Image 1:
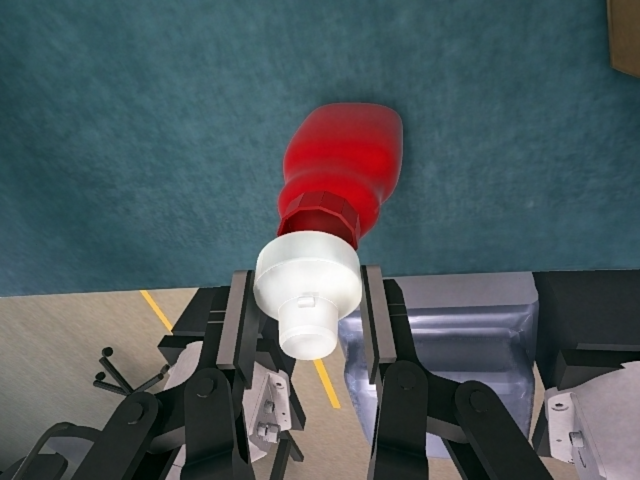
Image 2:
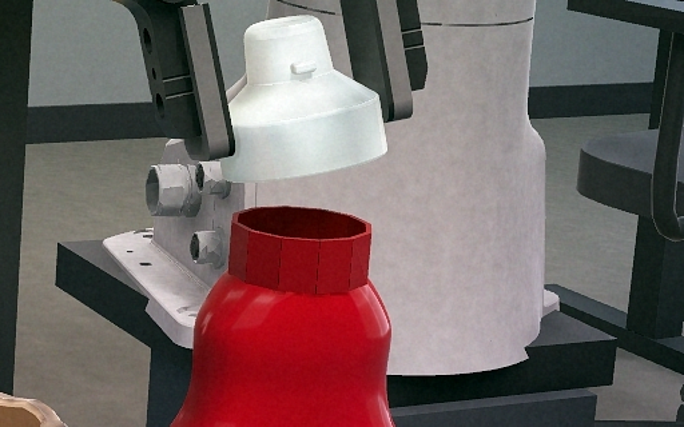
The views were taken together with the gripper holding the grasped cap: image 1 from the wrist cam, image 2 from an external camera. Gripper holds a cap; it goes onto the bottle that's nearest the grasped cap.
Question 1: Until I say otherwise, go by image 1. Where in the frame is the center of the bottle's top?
(316, 241)
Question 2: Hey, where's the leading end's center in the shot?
(308, 267)
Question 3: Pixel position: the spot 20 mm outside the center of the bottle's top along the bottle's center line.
(306, 271)
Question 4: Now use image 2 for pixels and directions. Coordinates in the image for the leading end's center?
(305, 164)
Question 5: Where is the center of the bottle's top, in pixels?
(301, 222)
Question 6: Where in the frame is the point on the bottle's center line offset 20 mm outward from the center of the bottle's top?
(308, 144)
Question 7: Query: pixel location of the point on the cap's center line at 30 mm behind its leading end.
(285, 45)
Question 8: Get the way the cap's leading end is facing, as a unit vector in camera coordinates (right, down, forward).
[0.16, 0.97, 0.17]
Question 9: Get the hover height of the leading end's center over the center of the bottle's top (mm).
14.2 mm
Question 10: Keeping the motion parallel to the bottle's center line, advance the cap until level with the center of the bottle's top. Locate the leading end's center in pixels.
(300, 220)
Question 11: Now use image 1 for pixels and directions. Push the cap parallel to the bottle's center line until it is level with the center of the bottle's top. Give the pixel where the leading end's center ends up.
(315, 246)
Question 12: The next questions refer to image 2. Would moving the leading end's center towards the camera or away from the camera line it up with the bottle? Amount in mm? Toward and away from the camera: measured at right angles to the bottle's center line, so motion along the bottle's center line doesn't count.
towards, 3.0 mm
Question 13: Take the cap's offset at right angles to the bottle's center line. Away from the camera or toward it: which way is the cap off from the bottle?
away
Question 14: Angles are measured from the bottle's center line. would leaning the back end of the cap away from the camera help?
no
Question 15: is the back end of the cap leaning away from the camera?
yes
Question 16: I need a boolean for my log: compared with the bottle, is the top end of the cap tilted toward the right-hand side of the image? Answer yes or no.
no
